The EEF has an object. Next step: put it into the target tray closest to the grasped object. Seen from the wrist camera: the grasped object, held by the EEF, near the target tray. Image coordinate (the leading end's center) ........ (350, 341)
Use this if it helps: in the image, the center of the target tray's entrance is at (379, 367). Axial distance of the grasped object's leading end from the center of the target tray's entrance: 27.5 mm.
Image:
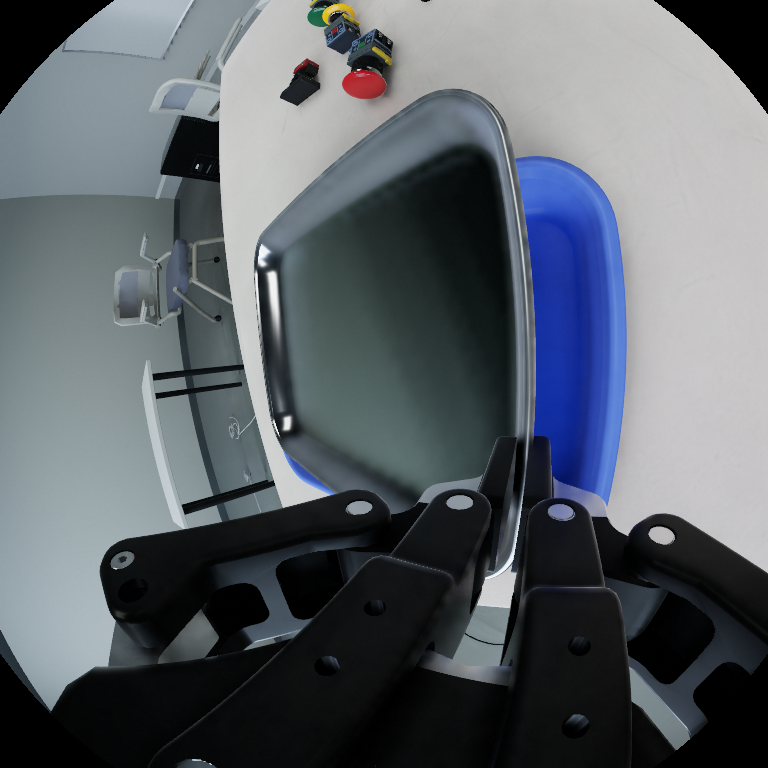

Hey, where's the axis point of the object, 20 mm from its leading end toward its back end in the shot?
(318, 345)
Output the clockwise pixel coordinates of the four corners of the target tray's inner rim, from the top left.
(272, 255), (587, 154), (574, 575), (284, 468)
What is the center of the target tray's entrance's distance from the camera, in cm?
20.5 cm
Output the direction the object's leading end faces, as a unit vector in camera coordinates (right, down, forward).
[0.79, -0.18, 0.58]
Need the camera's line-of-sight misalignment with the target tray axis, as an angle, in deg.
42.8°
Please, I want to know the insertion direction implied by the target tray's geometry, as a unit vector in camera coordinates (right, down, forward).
[0.66, -0.12, 0.74]
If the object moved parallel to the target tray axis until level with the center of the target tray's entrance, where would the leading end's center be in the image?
(383, 340)
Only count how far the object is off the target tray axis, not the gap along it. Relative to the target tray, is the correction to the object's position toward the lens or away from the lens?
Away from the lens
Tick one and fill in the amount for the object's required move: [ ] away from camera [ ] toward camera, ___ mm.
Away from camera, 4.8 mm
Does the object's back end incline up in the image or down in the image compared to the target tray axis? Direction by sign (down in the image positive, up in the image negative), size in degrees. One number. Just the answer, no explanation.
+3.7
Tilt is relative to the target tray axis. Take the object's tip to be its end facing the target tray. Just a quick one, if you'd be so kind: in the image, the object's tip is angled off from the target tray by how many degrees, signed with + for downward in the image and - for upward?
-3.7°
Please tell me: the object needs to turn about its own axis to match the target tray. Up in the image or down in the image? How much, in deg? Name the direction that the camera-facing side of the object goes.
Up, 0.8°
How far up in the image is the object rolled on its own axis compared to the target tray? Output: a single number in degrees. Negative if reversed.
-0.8
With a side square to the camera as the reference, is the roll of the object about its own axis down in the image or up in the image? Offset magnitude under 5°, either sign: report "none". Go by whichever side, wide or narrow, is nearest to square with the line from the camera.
none
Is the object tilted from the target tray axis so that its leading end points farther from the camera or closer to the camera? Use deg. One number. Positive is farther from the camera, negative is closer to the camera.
-11.5
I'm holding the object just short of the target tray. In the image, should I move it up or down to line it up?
down
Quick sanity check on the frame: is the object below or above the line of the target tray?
Above
